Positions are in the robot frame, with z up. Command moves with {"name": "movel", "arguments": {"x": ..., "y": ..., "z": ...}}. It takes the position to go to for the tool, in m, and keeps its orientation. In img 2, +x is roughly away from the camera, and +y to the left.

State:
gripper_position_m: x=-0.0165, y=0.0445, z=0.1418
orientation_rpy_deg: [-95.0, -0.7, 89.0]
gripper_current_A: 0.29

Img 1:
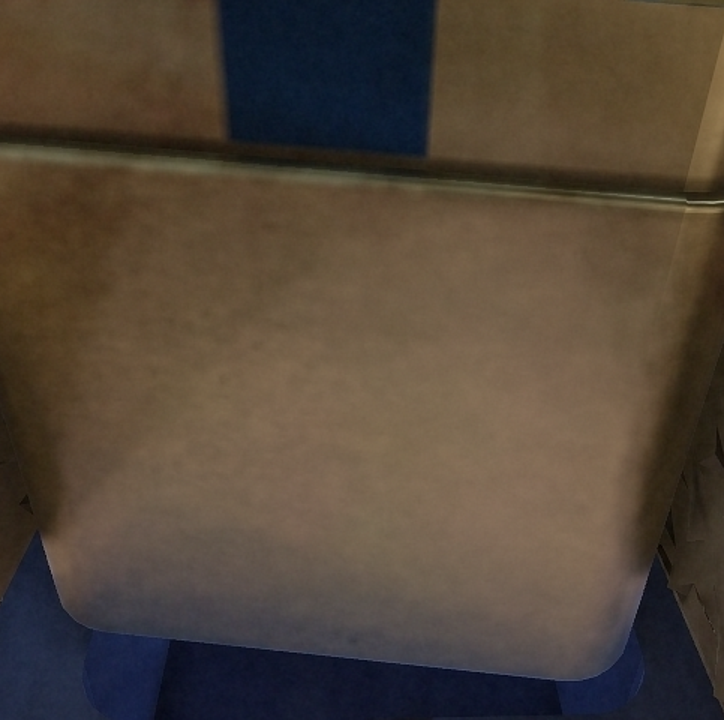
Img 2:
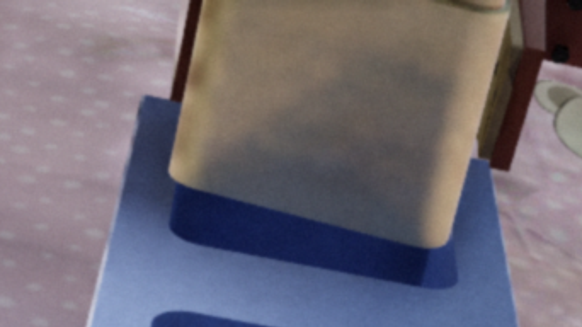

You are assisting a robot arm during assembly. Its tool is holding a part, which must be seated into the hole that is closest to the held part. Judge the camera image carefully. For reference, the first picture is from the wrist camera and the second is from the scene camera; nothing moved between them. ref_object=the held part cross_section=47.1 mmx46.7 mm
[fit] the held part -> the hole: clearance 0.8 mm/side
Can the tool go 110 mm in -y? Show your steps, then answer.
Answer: Now at x=-0.0165, y=0.0445, z=0.1418
Move by x=0.0000, y=-0.1100, z=0.0000
x: -0.0165 + 0.0000 = -0.0165
y: 0.0445 - 0.1100 = -0.0655
z: 0.1418 + 0.0000 = 0.1418
=> {"name": "movel", "arguments": {"x": -0.0165, "y": -0.0655, "z": 0.1418}}
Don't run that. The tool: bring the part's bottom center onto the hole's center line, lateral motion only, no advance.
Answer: {"name": "movel", "arguments": {"x": -0.0165, "y": 0.0445, "z": 0.1418}}
